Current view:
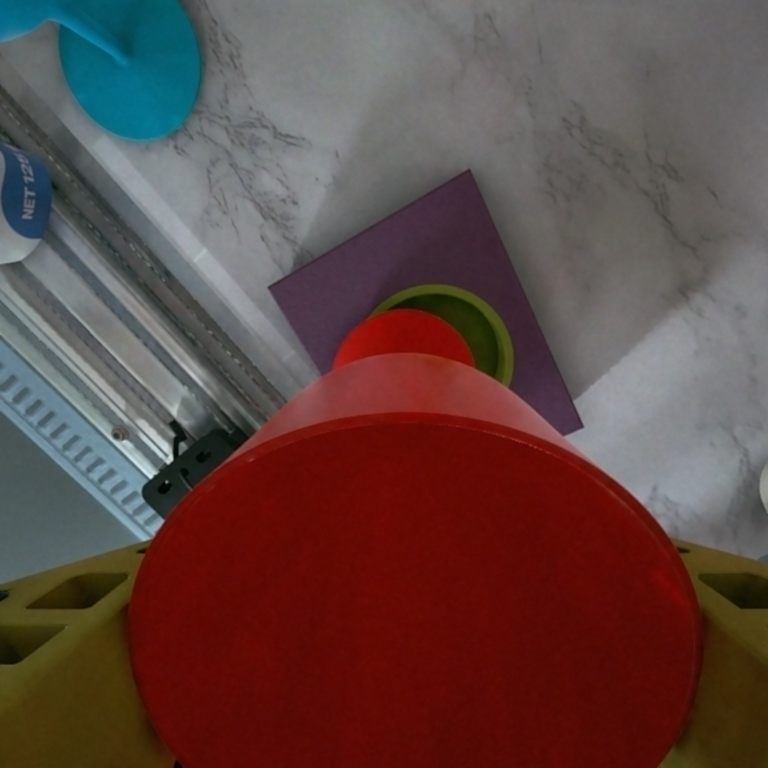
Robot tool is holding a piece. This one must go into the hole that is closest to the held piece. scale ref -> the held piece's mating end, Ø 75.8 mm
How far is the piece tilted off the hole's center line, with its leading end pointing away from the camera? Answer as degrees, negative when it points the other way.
1
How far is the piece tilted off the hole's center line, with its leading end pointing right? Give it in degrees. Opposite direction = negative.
-1
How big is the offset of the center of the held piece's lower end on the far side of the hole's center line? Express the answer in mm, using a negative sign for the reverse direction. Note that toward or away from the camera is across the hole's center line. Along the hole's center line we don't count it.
4
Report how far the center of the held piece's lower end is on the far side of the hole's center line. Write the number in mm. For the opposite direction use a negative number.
4
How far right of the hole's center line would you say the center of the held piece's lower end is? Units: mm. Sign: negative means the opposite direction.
-16
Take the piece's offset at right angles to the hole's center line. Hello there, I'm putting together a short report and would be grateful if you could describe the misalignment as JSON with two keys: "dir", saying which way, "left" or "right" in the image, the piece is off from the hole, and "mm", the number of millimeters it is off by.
{"dir": "left", "mm": 16}
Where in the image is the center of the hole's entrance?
[432, 366]
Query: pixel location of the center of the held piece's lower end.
[403, 381]
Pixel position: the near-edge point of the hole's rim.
[425, 293]
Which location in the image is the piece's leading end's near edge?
[395, 309]
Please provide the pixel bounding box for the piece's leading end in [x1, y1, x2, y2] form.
[332, 309, 475, 447]
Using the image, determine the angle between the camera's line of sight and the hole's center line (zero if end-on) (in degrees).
15
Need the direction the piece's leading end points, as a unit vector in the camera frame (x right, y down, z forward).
[0.04, -0.27, 0.96]
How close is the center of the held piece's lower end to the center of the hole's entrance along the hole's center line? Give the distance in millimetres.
Unclear when looking along the axis: probably 0 to 11 mm. A side view would settle it.
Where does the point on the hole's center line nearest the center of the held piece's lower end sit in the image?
[432, 370]
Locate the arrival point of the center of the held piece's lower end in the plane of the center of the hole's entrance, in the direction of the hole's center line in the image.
[403, 377]
